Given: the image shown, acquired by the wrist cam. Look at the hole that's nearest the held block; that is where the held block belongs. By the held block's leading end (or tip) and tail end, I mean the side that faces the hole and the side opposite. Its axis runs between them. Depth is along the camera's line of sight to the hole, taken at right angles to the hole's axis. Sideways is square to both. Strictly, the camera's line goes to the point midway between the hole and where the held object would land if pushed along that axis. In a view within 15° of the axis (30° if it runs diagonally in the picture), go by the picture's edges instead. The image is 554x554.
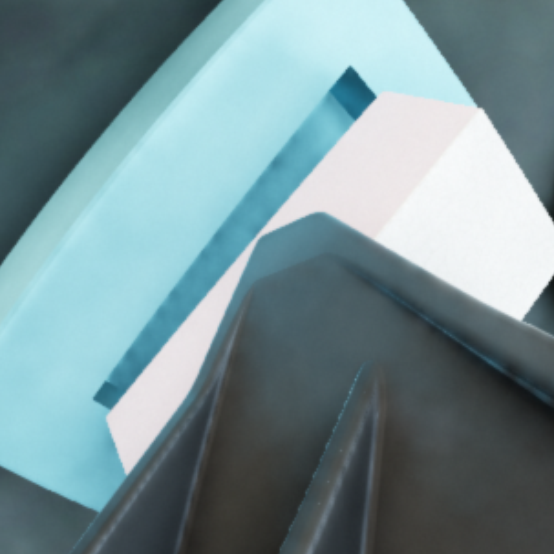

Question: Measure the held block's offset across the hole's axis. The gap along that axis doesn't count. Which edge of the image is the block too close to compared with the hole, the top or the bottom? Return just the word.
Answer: bottom
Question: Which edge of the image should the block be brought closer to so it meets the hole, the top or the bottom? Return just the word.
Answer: top
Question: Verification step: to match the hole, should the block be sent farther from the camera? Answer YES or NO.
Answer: NO
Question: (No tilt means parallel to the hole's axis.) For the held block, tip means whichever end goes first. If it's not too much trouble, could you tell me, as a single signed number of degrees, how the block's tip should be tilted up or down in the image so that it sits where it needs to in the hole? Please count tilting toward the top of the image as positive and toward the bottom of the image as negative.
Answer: -5°
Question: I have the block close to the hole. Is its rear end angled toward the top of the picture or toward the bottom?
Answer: Bottom
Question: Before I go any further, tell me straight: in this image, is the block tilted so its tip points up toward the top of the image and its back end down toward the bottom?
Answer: Yes
